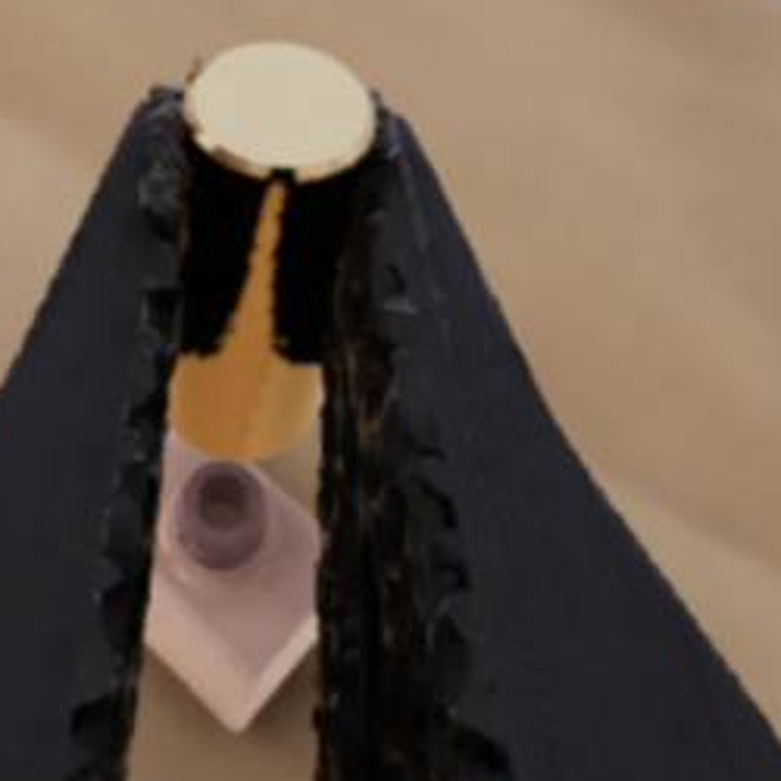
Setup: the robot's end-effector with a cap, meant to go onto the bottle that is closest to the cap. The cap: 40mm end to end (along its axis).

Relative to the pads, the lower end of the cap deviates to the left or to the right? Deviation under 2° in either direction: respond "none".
none
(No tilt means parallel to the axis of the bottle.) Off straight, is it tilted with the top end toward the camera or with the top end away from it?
Top away
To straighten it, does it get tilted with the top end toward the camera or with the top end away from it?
Top toward
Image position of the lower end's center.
(238,385)
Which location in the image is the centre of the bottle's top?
(223,501)
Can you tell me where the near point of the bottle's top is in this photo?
(217,545)
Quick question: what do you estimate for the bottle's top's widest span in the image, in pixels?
88 px
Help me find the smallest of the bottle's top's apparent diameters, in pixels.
83 px
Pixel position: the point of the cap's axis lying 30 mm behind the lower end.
(267,186)
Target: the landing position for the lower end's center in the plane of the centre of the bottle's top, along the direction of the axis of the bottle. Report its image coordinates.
(223,494)
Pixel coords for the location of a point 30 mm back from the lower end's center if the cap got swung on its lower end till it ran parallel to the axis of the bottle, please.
(262,214)
